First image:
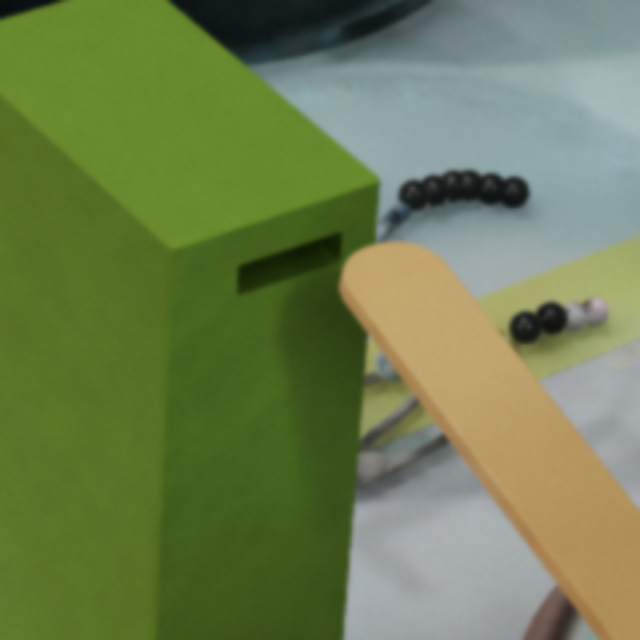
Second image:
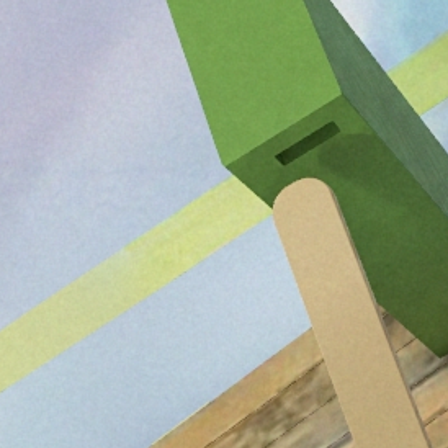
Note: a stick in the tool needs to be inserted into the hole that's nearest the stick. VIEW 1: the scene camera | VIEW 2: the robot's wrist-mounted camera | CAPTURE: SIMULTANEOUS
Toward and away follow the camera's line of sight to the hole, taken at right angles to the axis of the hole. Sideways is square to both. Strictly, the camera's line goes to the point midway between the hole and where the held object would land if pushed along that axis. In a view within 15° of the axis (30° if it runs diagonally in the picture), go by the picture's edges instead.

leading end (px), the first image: (371, 251)
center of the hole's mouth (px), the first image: (289, 263)
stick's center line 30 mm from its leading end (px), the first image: (558, 494)
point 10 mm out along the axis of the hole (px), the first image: (353, 320)
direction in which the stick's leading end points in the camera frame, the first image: [-0.43, -0.70, 0.57]
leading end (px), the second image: (295, 184)
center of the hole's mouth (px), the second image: (307, 143)
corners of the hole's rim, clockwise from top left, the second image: (273, 156), (332, 120), (341, 131), (283, 166)
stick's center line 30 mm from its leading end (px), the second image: (364, 369)
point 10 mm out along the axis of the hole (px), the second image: (326, 191)
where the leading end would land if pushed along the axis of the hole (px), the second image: (270, 116)
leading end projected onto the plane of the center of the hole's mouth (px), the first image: (282, 175)

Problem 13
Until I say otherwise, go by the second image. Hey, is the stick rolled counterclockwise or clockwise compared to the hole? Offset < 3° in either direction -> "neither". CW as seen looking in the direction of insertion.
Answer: neither

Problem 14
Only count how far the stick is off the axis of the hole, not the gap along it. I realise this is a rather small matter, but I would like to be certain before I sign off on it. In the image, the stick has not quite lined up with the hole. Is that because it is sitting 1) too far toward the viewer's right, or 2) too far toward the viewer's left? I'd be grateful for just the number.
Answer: 2

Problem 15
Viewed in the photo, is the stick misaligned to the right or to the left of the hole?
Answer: Left

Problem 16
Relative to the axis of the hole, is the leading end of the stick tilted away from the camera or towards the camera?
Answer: towards

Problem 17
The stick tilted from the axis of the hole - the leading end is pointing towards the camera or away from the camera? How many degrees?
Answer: towards, 11°

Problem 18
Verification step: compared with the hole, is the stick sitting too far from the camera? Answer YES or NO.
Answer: NO

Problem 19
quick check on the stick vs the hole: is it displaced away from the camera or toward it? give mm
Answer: toward the camera, 8.9 mm
